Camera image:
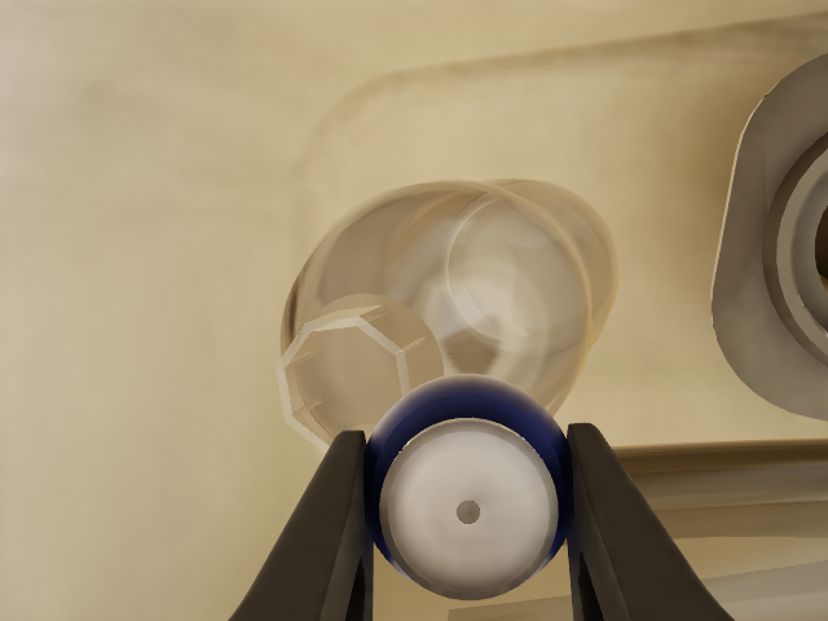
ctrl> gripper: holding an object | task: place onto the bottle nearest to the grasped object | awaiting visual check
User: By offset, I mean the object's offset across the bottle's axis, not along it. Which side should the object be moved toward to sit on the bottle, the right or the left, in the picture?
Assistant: left

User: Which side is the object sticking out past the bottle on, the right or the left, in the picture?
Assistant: right

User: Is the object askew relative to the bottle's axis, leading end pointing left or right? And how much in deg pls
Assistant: 12 degrees left

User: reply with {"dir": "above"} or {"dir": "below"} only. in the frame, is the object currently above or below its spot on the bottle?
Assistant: {"dir": "below"}

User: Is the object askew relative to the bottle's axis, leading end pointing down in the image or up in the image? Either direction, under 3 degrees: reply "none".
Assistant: down

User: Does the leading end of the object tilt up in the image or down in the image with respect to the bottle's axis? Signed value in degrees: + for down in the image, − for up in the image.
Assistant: 10

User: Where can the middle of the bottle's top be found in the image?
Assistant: (343, 387)

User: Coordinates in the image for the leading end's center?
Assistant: (467, 471)

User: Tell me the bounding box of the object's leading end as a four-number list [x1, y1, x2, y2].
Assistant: [369, 373, 566, 570]

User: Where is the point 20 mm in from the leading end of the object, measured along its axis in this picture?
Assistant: (467, 496)

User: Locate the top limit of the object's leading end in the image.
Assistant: (467, 373)

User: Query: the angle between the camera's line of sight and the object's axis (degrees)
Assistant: 8

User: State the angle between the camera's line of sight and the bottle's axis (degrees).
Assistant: 23

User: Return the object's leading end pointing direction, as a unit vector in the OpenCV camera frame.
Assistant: [0.05, 0.04, 1.00]

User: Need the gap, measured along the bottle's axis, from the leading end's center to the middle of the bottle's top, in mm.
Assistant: 4.0

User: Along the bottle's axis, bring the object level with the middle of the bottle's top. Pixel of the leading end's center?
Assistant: (473, 463)

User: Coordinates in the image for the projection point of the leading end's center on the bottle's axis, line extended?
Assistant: (333, 393)

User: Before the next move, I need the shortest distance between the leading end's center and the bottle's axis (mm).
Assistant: 21.2
